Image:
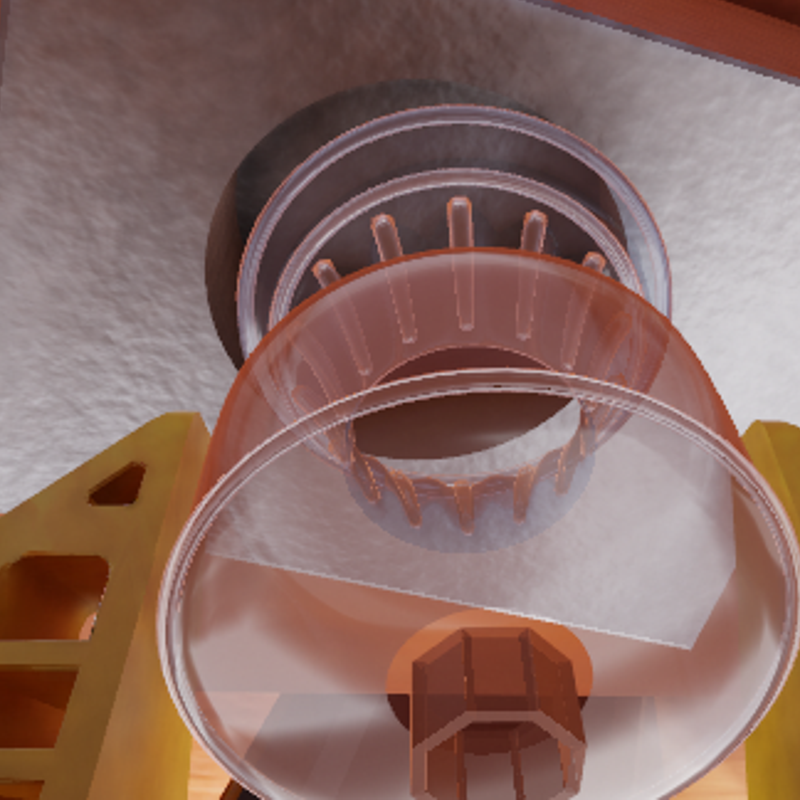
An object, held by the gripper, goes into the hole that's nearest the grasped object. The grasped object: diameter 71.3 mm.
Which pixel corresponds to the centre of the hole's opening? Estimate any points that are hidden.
(419, 287)

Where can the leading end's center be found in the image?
(456, 309)

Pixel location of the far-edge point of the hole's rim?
(426, 460)

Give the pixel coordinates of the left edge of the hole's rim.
(206, 294)

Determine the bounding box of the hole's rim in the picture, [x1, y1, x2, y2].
[206, 79, 628, 459]

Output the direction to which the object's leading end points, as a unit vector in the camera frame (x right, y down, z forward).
[-0.06, -0.49, 0.87]

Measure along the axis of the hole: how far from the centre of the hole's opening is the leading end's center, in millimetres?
8 mm

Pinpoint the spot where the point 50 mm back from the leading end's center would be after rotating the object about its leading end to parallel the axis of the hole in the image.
(468, 494)

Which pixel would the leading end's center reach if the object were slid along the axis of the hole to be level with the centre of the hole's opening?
(455, 288)

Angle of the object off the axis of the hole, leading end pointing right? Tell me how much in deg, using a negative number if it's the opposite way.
-1

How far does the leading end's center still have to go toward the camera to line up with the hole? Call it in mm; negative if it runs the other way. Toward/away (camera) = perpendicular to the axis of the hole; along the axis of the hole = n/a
0
